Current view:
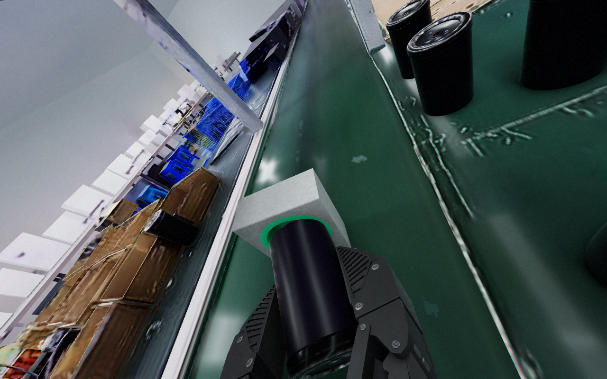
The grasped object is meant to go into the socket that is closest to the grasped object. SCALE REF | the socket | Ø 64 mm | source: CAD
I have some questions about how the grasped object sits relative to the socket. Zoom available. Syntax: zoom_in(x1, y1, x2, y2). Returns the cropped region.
zoom_in(150, 129, 400, 379)
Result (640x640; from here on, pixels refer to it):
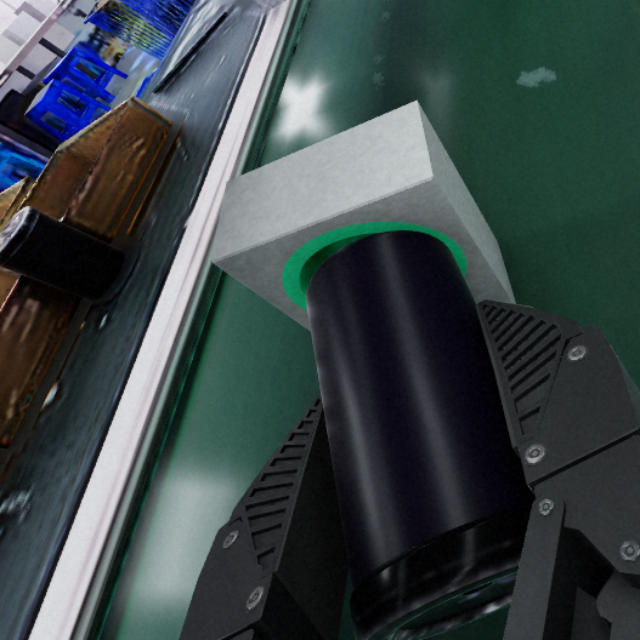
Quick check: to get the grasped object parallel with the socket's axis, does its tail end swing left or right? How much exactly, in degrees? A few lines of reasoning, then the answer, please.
Leading end at (382, 283)
50 mm back along its center line: (420, 407)
If it were straight, that would be at (394, 417)
The difference has a component of 27.4 px right
At about 3.07 px/mm, that's 27.4 / 3.07 = 8.9 mm
Its tail end leans asin(8.9 / 50) = 10° that way, so its leading end points left
Final answer: 10° left
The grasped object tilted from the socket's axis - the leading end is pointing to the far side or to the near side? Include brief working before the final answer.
If it were straight, the grasped object would be seen about 59° from end-on
It's seen about 55° from end-on
Its tail end leans 59 - 55 = 4° to the near side, so its leading end points to the far side
Final answer: Far side
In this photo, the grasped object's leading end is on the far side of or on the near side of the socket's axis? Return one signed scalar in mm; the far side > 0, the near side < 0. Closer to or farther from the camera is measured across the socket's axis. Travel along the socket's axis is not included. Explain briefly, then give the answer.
Leading end at (382, 283), socket at (375, 278)
Gap along the axis ≈ 7.5 mm
Pushed straight in, it lands at (380, 267)
Its miss has a component of 10.9 px to the near side
Scale that way ≈ 1.3 px/mm
Offset = 10.9 / 1.3 = 8.4 mm
Final answer: -8.4
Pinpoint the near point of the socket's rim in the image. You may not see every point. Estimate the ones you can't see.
(371, 233)
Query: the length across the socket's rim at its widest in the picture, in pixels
153
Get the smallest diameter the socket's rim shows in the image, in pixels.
81
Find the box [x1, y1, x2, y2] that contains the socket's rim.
[298, 232, 450, 315]
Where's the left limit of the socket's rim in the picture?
(299, 285)
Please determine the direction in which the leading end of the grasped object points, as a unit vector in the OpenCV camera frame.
[-0.27, -0.61, 0.75]
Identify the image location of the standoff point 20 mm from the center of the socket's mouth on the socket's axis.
(379, 322)
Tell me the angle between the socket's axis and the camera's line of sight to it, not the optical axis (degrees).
59
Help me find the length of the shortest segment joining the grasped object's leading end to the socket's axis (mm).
8.7
